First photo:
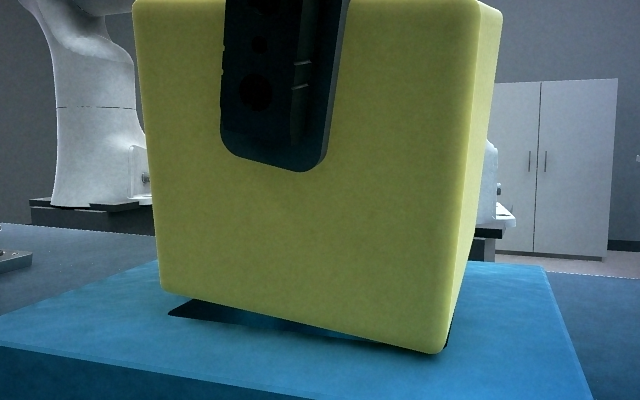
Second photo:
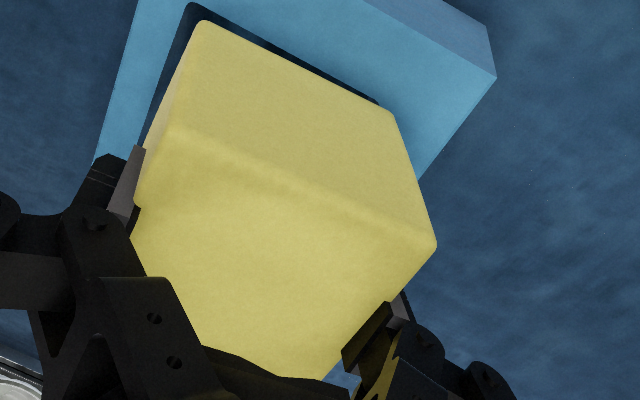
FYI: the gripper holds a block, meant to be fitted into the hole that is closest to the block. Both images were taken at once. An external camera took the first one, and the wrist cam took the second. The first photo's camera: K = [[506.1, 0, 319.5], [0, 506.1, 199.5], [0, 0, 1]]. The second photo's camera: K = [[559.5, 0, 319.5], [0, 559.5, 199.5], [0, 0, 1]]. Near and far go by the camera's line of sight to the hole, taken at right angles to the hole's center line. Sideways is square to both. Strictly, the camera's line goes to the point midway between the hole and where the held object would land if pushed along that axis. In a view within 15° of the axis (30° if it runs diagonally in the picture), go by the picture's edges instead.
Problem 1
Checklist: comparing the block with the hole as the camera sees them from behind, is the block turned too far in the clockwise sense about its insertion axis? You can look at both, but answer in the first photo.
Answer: Yes
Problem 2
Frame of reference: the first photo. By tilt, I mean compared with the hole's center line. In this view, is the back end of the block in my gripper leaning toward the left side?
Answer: No
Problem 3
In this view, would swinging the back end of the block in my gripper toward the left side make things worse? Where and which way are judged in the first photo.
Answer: No
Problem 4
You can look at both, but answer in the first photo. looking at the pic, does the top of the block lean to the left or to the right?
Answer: right
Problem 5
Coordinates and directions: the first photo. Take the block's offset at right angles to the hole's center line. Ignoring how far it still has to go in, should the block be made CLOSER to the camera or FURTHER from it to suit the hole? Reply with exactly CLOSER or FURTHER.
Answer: FURTHER
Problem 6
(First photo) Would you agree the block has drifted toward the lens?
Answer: Yes
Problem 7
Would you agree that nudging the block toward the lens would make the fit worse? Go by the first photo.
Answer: Yes
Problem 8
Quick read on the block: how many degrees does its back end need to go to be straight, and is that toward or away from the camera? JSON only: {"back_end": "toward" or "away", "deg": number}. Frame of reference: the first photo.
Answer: {"back_end": "away", "deg": 12.2}
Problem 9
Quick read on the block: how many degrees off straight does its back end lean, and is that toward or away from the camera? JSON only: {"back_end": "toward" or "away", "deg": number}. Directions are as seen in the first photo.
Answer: {"back_end": "toward", "deg": 12.2}
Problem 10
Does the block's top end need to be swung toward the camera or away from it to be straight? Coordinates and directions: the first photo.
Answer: The top end needs to be swung away from the camera.
